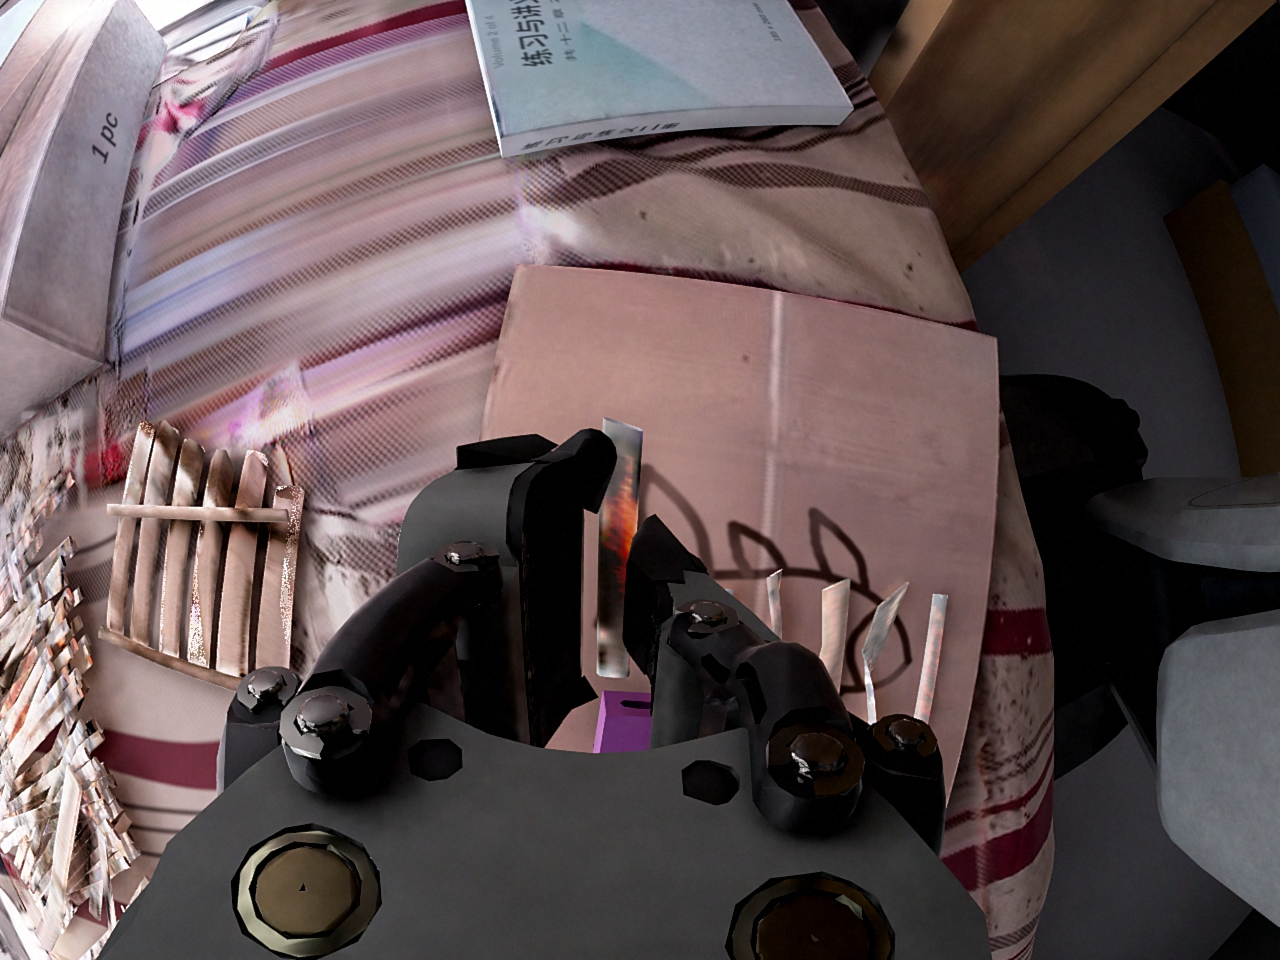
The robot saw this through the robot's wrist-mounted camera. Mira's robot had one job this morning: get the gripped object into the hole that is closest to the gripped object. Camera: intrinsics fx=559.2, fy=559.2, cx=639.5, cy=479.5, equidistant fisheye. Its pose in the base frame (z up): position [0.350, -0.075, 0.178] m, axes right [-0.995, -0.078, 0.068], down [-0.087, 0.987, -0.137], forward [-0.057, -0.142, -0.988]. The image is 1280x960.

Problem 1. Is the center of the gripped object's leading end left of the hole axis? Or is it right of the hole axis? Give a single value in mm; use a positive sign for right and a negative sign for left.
-8.0
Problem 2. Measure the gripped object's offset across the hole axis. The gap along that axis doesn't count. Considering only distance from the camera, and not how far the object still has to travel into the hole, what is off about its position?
It is too close to the camera
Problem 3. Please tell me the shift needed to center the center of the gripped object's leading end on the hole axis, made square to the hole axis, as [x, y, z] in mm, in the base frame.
[-8.0, 0.5, 0.0]
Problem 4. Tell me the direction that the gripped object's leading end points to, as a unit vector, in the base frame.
[-0.04, 0.88, -0.47]
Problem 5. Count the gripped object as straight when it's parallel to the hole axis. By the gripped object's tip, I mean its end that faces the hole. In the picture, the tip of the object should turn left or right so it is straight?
left
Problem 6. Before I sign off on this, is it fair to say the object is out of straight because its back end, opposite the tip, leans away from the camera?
No
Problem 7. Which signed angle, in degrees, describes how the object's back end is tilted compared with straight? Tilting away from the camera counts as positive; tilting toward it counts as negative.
-7°
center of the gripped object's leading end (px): (613, 675)
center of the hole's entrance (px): (638, 704)
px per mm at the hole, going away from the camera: 2.1
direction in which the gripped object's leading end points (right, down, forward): [-0.06, 0.94, 0.34]
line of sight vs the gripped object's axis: 50 degrees
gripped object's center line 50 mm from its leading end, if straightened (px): (643, 493)
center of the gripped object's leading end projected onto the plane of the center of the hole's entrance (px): (608, 701)
